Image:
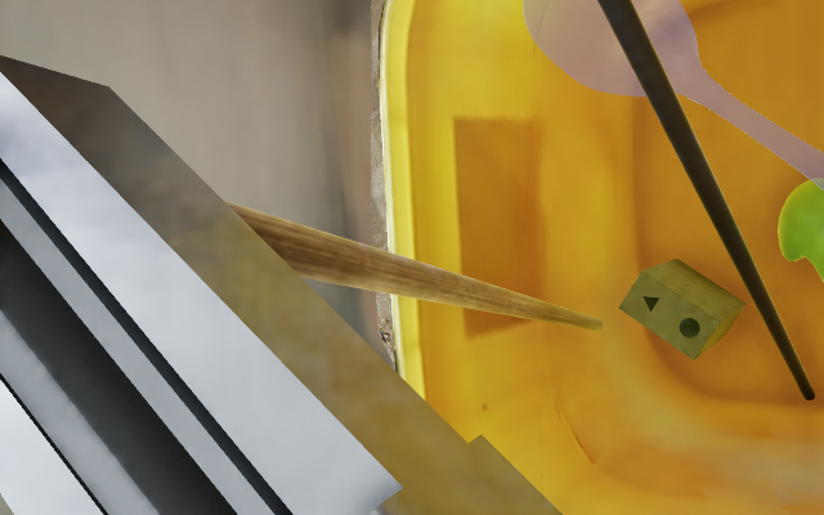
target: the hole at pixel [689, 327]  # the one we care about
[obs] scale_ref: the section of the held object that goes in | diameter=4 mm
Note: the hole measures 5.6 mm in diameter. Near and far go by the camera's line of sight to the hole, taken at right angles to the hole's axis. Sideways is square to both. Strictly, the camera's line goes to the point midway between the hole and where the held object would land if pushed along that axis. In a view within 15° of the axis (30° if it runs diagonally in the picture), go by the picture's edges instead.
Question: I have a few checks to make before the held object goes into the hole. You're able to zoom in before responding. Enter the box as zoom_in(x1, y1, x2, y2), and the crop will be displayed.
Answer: zoom_in(500, 200, 760, 460)
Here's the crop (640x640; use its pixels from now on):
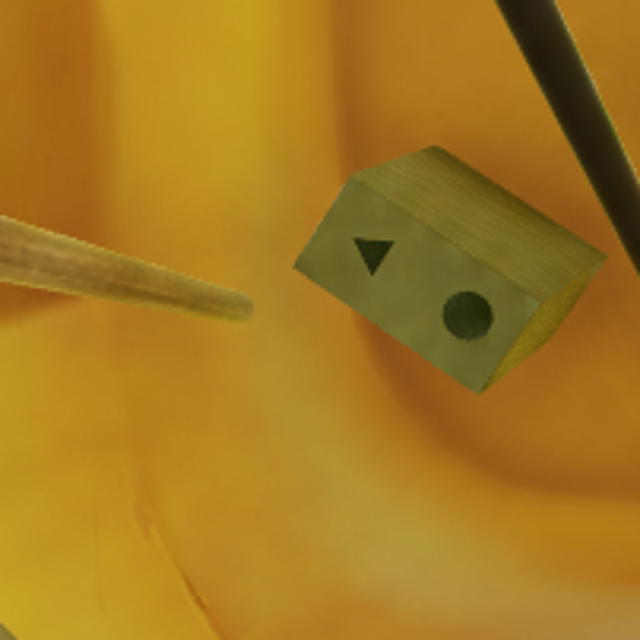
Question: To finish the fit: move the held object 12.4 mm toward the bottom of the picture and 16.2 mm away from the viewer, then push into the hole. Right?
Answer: Not yet. That move goes the wrong way. Swing the held object's back end 8° toward the bottom of the picture and 10° away from the viewer, pivoting on its leading end. Move the held object 12.4 mm toward the bottom of the picture and 16.2 mm toward the viewer. Then guide it straight in.
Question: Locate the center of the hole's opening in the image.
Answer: [467, 316]
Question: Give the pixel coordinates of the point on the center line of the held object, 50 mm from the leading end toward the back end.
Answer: [105, 275]
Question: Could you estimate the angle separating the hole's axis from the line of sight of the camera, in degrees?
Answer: 16°
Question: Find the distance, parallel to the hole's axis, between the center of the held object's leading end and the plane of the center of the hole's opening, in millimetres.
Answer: 17.7 mm
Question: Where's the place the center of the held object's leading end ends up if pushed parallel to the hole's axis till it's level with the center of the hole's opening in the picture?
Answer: [290, 286]
